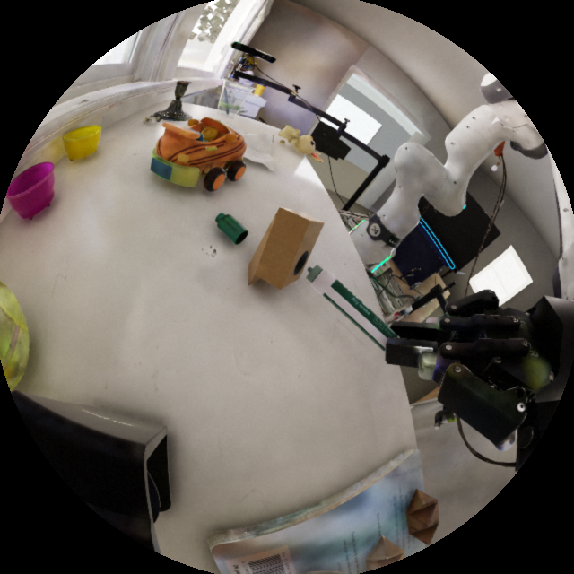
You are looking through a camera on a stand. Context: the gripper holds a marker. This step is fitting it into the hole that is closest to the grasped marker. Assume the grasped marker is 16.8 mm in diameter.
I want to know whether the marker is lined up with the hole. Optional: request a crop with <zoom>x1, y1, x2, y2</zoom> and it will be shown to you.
<zoom>270, 210, 400, 340</zoom>
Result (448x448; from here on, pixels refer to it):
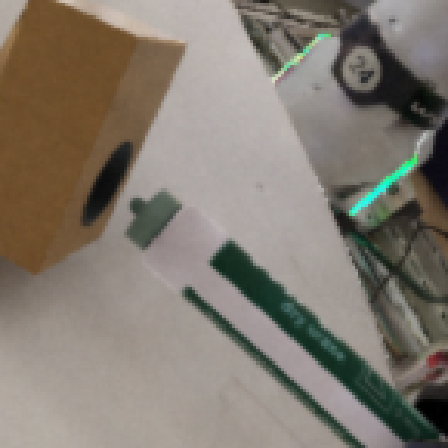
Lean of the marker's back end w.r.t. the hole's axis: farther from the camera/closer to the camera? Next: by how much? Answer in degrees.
farther, 4 deg
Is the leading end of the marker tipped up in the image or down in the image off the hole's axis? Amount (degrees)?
up, 12 deg
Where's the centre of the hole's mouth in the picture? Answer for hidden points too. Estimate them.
[107, 184]
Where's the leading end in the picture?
[130, 200]
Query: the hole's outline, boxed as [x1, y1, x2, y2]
[85, 147, 129, 220]
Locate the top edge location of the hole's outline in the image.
[127, 148]
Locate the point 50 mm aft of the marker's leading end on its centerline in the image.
[304, 355]
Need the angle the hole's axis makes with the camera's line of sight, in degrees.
75 deg
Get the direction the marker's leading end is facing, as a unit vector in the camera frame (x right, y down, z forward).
[-0.73, -0.66, 0.16]
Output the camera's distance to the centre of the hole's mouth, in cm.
14.7 cm
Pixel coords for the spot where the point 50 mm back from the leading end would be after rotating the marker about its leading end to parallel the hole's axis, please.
[335, 317]
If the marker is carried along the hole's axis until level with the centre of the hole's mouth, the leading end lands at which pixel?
[112, 189]
